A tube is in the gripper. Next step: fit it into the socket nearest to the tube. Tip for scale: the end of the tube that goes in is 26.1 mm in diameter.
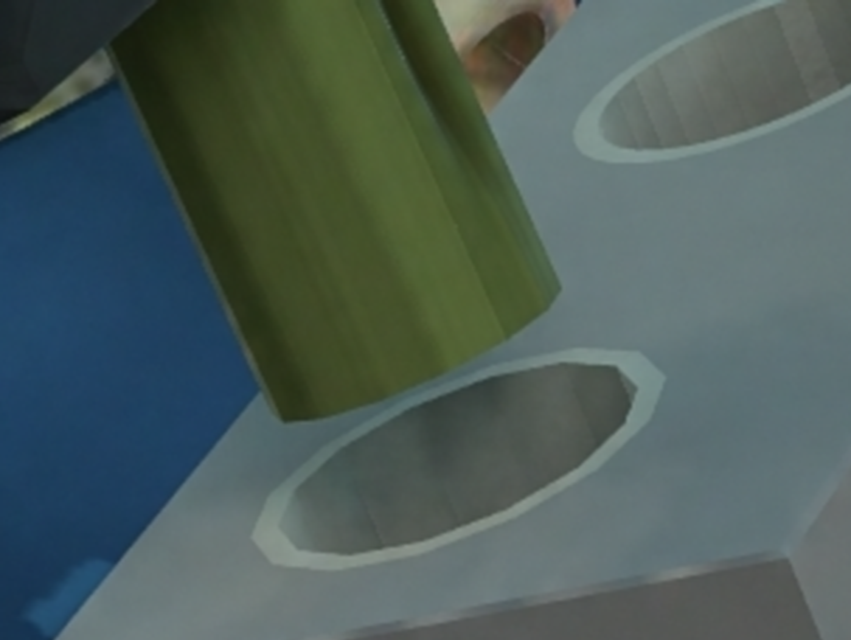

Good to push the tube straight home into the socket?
Not yet. Swing the tube's tail end 8° toward the viewer, pivoting on its leading end. Then push it straight in.
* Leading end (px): [416, 351]
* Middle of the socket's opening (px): [457, 457]
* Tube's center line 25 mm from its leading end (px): [291, 76]
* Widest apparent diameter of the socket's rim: 383 px
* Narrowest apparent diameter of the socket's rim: 130 px
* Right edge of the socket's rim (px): [636, 381]
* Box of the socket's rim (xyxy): [281, 362, 634, 555]
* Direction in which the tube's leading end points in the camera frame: [0.41, 0.88, 0.24]
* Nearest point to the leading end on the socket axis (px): [413, 353]
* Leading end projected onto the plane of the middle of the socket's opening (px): [460, 455]
